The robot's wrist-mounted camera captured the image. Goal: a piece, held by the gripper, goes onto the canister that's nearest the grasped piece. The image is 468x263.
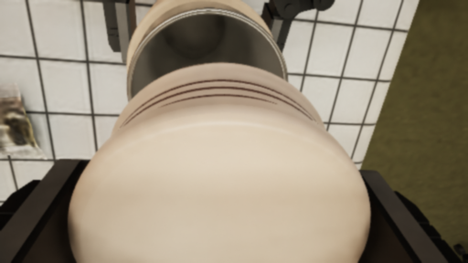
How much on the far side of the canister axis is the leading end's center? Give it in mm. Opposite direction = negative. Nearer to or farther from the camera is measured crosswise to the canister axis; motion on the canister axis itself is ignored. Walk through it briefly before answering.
Leading end at (221, 168), canister at (210, 94)
Gap along the axis ≈ 25.7 mm
Pushed straight on, it lands at (212, 129)
Its miss has a component of 34.9 px away from the camera
Scale that way ≈ 2.52 px/mm
Offset = 34.9 / 2.52 = 13.8 mm
=> 13.8
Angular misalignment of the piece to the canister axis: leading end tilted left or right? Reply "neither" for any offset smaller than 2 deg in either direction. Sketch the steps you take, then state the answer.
Leading end at (221, 168)
30 mm back along its center line: (223, 249)
If it were straight, that would be at (237, 247)
The difference has a component of 14.4 px left
At about 4.7 px/mm, that's 14.4 / 4.7 = 3.1 mm
Its rear end leans asin(3.1 / 30) = 6° that way, so its leading end points right
=> Right
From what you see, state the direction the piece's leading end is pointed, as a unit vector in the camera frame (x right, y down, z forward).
[-0.05, -0.47, 0.88]
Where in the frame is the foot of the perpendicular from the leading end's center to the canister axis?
(219, 126)
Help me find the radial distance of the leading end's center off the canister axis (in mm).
14.1
